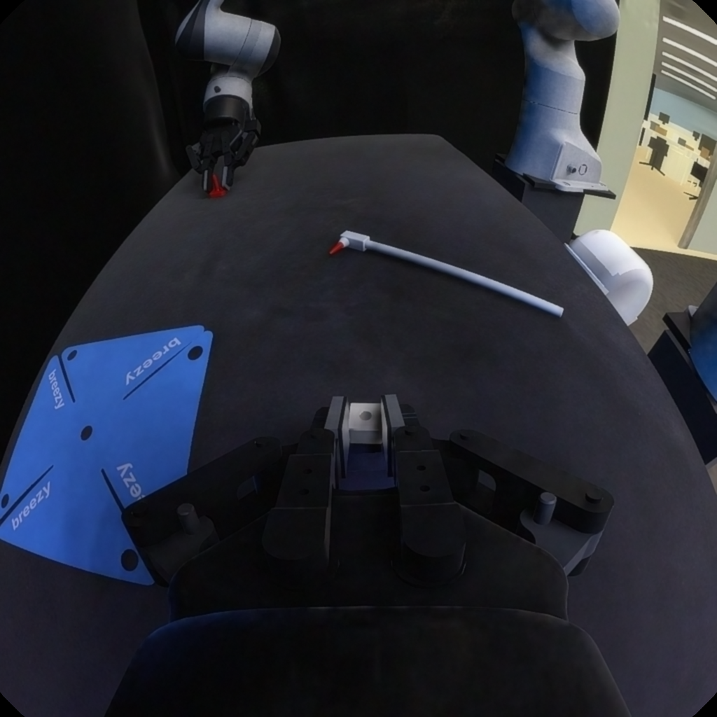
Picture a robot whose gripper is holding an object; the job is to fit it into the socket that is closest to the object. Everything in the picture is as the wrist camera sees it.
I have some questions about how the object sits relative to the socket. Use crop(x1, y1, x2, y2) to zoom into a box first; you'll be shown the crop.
crop(310, 400, 410, 500)
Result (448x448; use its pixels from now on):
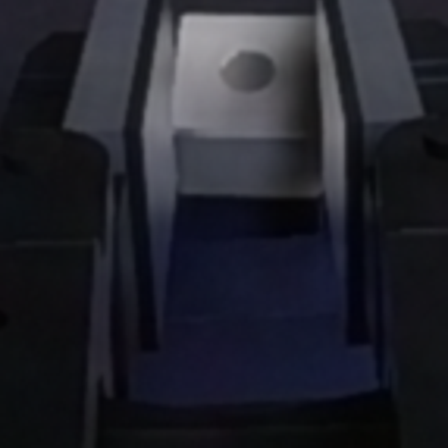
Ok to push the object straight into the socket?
No. Tilt the object's tail end 8.0° to the near side, pivoting on its lower end. Turn it 5.6° counterclockwise, as seen from its tail end. Move the object 0.2 cm left and 0.3 cm to the near side. Then push it straight in.
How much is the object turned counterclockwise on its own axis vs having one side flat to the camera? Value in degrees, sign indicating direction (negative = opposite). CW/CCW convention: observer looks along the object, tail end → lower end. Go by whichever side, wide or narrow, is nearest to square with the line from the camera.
-6.1
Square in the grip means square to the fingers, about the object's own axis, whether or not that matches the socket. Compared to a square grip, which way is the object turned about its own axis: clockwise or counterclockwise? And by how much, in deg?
Clockwise, 4.5°
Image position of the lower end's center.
(252, 137)
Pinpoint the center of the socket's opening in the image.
(240, 169)
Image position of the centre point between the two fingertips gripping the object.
(246, 94)
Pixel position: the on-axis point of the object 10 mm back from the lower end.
(248, 82)
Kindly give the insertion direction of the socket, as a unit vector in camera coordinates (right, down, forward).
[0.05, 0.65, 0.76]
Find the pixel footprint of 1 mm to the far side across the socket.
7.9
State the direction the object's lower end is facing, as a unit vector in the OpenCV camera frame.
[0.06, 0.75, 0.66]
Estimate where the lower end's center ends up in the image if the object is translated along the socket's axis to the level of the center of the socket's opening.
(252, 147)
